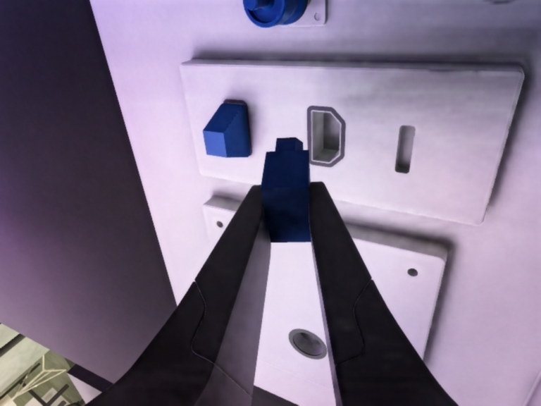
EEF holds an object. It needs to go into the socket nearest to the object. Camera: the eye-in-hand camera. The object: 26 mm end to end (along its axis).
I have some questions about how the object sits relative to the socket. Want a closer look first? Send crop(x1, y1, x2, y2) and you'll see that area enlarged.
crop(220, 90, 390, 260)
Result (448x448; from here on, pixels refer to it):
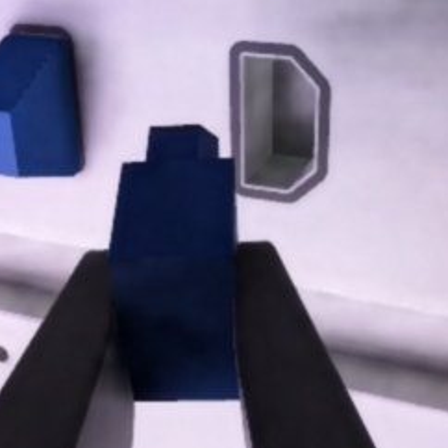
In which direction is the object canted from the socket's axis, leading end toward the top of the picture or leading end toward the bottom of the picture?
Up
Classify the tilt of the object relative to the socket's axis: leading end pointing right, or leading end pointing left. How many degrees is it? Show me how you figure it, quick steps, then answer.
Leading end at (188, 182)
20 mm back along its center line: (181, 294)
If it were straight, that would be at (112, 256)
The difference has a component of 63.9 px right
At about 8.64 px/mm, that's 63.9 / 8.64 = 7.4 mm
Its tail end leans asin(7.4 / 20) = 22° that way, so its leading end points left
Answer: 22 degrees left
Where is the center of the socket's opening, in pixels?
(278, 127)
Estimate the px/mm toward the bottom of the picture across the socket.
6.9
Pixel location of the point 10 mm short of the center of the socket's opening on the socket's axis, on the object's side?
(252, 154)
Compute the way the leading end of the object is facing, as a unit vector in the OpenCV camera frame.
[0.08, -0.69, 0.72]
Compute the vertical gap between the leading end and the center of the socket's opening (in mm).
19.9
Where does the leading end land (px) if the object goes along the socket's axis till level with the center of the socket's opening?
(247, 125)
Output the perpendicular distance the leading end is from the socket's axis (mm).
4.6
